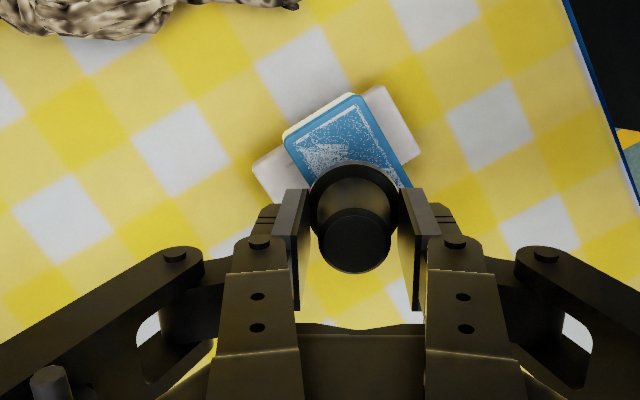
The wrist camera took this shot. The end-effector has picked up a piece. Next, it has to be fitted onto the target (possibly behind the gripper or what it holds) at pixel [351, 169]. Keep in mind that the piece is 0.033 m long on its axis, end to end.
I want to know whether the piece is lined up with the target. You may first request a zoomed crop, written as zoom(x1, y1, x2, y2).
zoom(230, 20, 550, 340)
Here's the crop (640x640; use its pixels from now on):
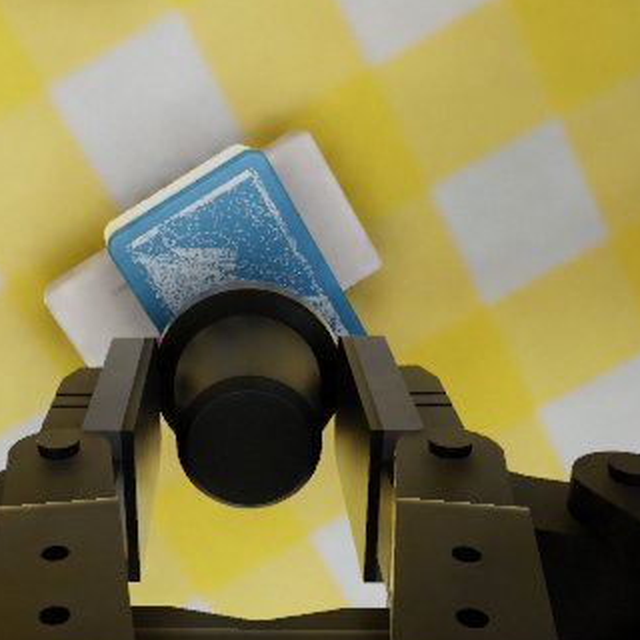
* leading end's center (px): [247, 367]
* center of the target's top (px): [243, 298]
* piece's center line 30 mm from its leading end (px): [249, 439]
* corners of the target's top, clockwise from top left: [98, 241], [259, 140], [379, 352], [228, 444]
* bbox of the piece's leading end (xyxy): [156, 279, 339, 450]
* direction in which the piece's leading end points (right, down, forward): [0.05, -0.33, 0.94]
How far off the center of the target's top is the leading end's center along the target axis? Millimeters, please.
Hard to tell from nearly end-on: roughly 3 to 22 mm. A look from the side would settle it.
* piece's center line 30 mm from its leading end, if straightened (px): [283, 423]
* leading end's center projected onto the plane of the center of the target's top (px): [241, 358]
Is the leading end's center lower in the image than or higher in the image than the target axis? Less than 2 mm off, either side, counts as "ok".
lower
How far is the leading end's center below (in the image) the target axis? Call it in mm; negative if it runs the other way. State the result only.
11
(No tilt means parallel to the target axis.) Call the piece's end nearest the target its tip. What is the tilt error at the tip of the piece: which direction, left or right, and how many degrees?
Right, 9°
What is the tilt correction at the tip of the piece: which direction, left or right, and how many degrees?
Left, 9°
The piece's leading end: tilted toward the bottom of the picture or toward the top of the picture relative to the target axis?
up
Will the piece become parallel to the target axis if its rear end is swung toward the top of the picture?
yes
